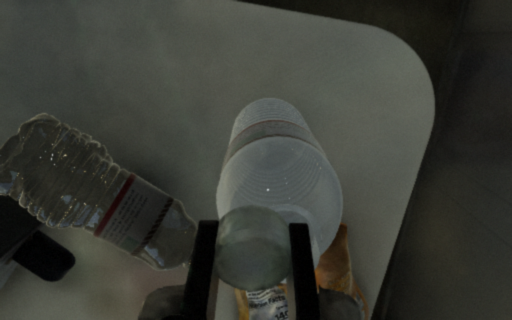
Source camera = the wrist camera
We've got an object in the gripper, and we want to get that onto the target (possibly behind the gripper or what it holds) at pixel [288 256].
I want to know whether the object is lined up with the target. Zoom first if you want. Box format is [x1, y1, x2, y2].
[110, 110, 320, 320]
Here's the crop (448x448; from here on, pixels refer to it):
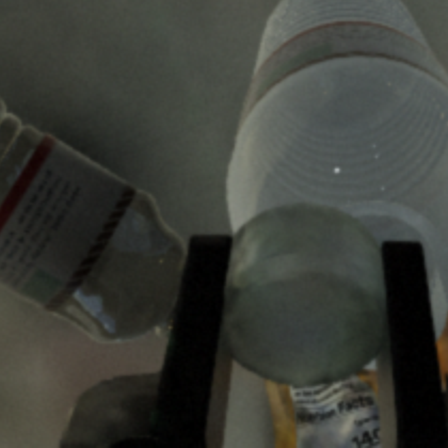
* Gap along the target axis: 4 mm
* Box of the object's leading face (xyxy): [223, 202, 383, 330]
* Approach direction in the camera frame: [0.00, -0.31, 0.95]
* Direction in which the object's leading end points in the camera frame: [-0.01, -0.46, 0.89]
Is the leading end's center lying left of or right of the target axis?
Left
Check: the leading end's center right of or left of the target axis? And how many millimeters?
Left, 13 mm
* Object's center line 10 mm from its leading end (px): [303, 310]
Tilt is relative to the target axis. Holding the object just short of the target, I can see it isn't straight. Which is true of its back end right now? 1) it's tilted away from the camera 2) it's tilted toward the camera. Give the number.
1
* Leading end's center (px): [303, 269]
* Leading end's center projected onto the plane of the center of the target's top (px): [304, 258]
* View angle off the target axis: 33°
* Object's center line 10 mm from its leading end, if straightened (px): [303, 302]
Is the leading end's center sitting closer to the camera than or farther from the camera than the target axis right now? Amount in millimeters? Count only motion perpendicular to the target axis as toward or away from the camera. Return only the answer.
Closer, 12 mm
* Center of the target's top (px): [379, 312]
